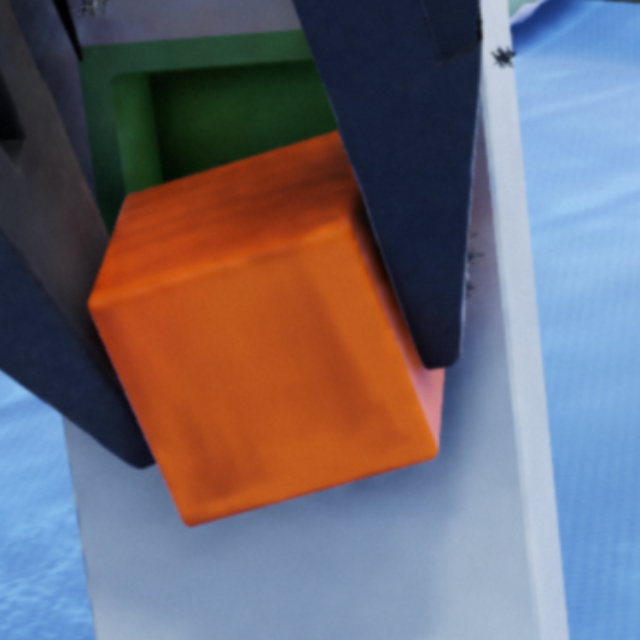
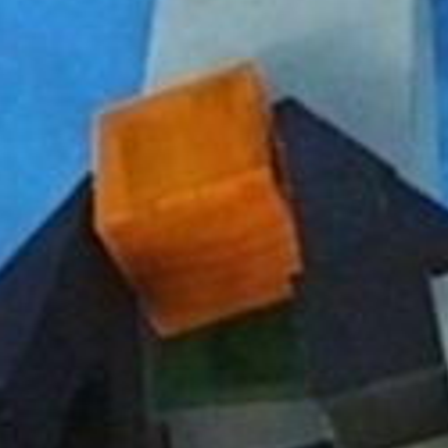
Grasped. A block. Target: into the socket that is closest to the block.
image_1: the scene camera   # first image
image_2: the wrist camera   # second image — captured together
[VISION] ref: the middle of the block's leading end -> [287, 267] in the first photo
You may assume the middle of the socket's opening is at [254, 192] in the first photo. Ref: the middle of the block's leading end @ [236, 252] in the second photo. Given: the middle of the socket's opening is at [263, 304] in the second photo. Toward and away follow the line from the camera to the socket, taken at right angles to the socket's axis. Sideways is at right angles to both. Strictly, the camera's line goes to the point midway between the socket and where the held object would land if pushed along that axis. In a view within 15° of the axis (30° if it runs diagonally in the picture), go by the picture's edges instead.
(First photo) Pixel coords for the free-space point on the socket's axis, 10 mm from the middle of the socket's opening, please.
[233, 218]
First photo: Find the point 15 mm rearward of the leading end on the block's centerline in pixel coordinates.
[273, 335]
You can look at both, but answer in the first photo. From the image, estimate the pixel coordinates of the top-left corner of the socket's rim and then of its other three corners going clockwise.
[108, 74], [369, 54], [398, 309], [144, 324]
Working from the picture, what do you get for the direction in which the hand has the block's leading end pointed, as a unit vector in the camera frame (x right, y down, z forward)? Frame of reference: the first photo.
[0.03, -0.44, 0.90]
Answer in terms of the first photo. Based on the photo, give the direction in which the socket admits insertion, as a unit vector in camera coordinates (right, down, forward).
[0.13, -0.29, 0.95]
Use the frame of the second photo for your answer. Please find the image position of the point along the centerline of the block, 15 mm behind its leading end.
[201, 185]
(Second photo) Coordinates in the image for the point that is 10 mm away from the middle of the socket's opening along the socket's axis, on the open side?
[245, 269]
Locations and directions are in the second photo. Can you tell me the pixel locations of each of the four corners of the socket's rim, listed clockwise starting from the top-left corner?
[187, 239], [350, 222], [349, 377], [171, 390]
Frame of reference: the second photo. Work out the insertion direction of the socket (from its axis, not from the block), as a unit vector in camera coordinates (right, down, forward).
[0.27, 0.63, 0.72]
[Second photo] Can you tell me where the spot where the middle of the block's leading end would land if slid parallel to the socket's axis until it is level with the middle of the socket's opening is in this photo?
[244, 267]
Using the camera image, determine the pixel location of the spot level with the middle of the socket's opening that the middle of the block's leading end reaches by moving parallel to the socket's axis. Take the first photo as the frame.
[295, 256]
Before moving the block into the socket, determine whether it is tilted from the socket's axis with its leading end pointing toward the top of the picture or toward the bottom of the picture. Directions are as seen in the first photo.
Up
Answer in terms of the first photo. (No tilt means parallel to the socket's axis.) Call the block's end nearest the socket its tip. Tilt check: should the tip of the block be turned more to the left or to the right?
right
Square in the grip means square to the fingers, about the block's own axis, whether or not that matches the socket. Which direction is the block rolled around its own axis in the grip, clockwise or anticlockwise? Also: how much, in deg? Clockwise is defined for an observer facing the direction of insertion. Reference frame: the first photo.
1 degree anticlockwise
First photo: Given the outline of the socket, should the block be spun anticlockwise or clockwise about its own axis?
Clockwise
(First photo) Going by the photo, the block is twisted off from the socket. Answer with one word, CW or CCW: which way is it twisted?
CCW
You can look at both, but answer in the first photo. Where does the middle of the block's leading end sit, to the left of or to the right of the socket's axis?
Right
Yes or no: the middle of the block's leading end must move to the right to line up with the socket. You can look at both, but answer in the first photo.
No
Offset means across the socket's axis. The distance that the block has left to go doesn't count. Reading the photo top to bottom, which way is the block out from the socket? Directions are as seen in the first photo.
Toward the bottom
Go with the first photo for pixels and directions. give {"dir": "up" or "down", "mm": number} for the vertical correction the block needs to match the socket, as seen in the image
{"dir": "up", "mm": 6}
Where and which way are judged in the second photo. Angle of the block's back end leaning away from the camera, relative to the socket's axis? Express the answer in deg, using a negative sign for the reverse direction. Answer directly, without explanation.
+10
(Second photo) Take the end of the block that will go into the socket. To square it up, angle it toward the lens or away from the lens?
Away from the lens
